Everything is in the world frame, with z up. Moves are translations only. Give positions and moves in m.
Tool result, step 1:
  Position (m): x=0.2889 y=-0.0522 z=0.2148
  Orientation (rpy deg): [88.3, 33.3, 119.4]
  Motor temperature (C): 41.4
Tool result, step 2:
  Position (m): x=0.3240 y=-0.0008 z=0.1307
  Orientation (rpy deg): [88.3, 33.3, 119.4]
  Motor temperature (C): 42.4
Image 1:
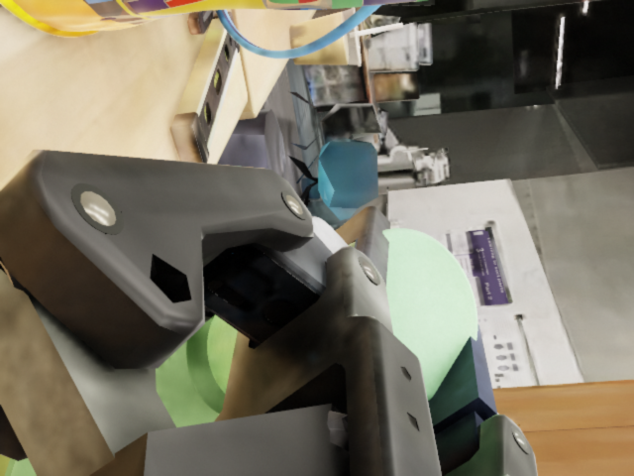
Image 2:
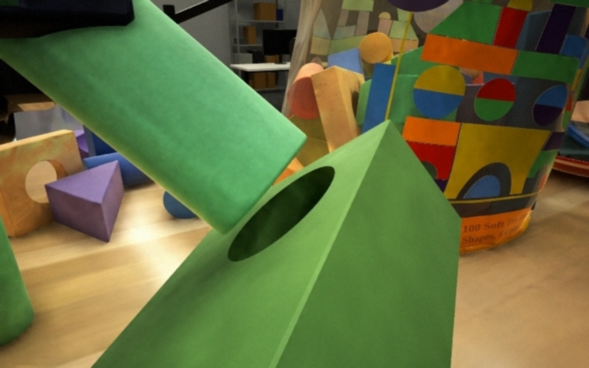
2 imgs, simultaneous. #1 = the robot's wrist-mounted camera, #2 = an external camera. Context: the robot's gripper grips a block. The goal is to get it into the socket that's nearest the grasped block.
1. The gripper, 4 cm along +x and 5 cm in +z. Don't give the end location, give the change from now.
x=0.0400 y=0.0000 z=0.0500

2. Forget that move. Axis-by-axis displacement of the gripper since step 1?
x=0.0351 y=0.0514 z=-0.0841

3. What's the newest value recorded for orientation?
[88.3, 33.3, 119.4]
